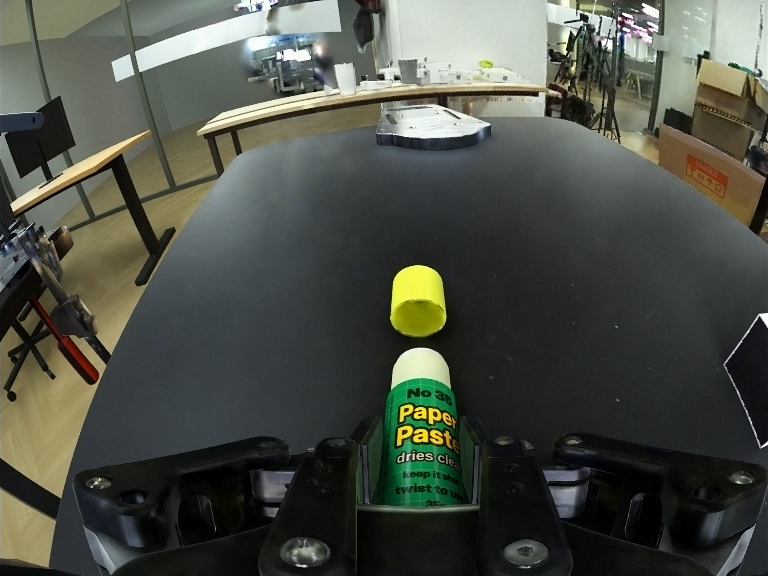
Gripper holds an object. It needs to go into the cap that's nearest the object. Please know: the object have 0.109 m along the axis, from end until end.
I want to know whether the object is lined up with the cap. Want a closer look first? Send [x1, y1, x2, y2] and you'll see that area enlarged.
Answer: [200, 206, 570, 576]
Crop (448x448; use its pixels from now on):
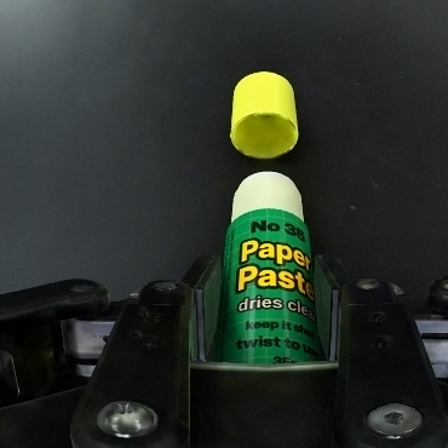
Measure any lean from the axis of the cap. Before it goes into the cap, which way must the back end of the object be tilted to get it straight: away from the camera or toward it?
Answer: The back end must be tilted 13.3° away from the camera.
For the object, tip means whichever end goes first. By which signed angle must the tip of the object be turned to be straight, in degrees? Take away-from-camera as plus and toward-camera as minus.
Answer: -13.3°
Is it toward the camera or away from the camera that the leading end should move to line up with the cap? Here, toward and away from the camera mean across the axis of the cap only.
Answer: toward
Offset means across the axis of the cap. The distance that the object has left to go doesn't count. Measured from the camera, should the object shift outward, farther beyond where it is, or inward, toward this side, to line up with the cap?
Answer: Inward
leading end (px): [267, 194]
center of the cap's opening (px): [264, 136]
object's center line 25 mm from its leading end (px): [267, 239]
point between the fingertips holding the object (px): [267, 284]
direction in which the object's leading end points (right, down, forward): [0.08, -0.46, 0.89]
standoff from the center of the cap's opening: 0.029 m
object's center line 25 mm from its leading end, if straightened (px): [267, 248]
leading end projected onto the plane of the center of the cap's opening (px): [266, 142]
